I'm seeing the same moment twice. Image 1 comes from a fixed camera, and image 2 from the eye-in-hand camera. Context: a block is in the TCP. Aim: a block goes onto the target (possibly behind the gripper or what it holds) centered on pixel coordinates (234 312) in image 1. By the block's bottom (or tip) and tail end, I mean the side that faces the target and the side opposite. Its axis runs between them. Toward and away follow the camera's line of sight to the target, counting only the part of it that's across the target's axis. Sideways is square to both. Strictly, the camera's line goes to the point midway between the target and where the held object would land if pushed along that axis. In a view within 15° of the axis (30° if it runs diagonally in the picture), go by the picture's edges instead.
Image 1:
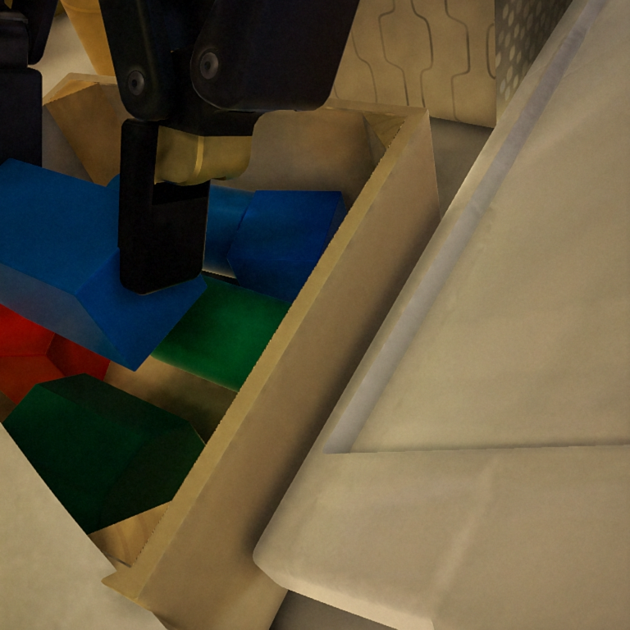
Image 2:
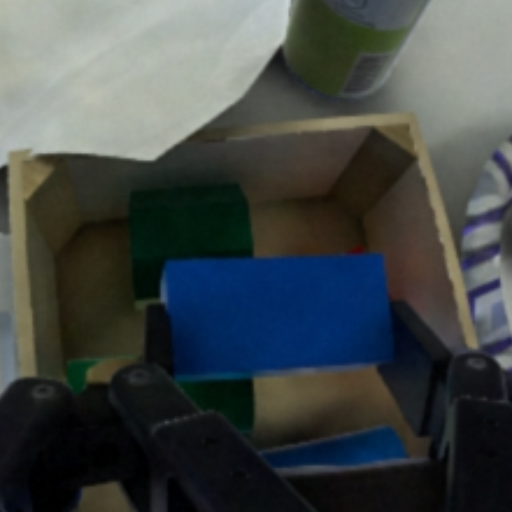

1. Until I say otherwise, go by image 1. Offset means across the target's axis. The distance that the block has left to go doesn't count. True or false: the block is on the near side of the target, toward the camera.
False
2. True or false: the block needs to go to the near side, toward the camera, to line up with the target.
True
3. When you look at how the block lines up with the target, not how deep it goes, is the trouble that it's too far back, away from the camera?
Yes
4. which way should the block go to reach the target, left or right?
right
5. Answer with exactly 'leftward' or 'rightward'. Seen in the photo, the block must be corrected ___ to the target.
rightward
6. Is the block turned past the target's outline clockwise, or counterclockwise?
clockwise
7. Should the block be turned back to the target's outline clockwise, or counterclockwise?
counterclockwise
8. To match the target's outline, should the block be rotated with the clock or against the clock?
against
